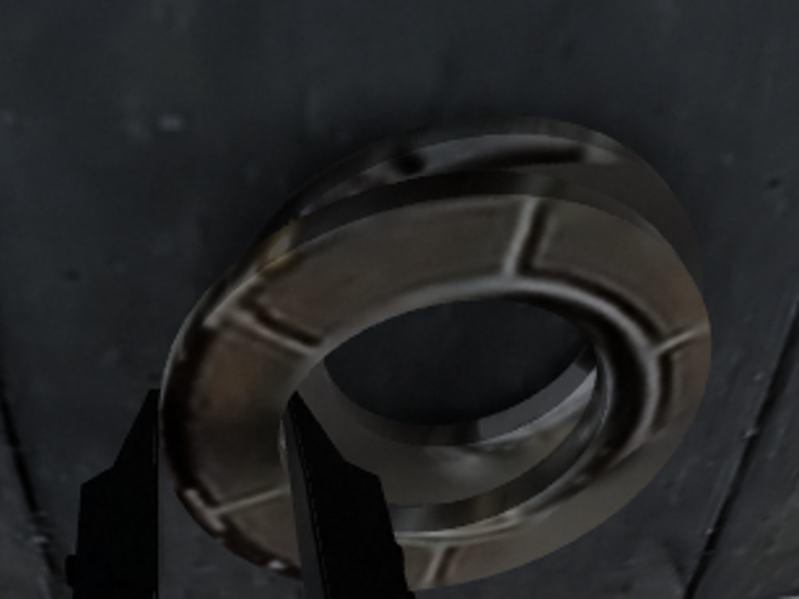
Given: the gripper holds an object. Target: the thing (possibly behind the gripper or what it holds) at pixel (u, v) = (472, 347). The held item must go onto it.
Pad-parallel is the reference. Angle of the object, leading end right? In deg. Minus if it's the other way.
0

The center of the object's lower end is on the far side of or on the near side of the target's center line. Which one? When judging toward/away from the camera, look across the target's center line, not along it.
Near side

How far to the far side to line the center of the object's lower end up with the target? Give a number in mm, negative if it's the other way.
+8.4

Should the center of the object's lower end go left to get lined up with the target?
No

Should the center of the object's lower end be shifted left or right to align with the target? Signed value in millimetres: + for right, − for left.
+9.4

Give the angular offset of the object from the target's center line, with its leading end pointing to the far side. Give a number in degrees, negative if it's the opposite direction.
+1

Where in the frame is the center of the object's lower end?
(439, 403)

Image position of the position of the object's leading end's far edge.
(491, 549)

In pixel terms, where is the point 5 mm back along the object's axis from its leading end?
(445, 422)

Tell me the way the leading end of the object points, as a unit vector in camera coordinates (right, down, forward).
[-0.16, -0.46, 0.88]

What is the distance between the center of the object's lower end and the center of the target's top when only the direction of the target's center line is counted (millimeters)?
19.8

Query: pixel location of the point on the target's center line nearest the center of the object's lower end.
(496, 415)
